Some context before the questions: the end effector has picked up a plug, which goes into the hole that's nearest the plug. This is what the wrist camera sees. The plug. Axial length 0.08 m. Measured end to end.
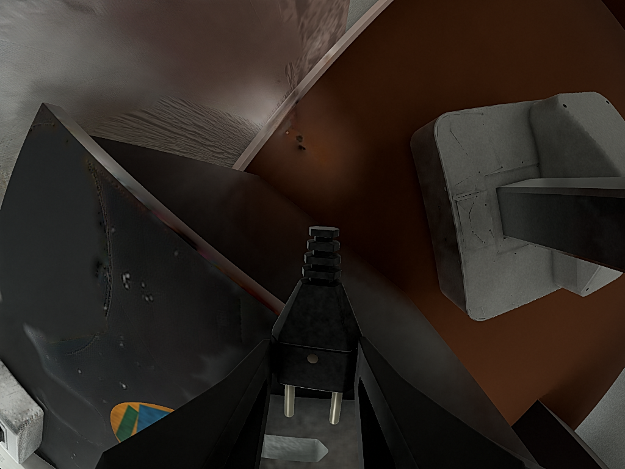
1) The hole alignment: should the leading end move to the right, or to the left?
Left
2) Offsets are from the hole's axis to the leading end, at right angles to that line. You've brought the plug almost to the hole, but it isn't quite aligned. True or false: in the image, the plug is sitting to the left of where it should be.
False
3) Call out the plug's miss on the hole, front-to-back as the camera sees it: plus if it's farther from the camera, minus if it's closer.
+2 mm
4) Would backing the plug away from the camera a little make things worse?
Yes
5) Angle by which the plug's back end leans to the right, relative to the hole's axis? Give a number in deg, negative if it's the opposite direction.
-0.8
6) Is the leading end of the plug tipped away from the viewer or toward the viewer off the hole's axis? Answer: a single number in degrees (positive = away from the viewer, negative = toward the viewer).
0.0
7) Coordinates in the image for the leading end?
(311, 420)
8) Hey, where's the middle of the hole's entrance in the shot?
(288, 448)
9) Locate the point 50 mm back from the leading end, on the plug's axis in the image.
(318, 313)
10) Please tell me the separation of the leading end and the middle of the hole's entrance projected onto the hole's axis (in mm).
17 mm
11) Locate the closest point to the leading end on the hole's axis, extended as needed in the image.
(289, 421)
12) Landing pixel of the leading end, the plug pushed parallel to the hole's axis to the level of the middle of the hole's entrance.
(308, 446)
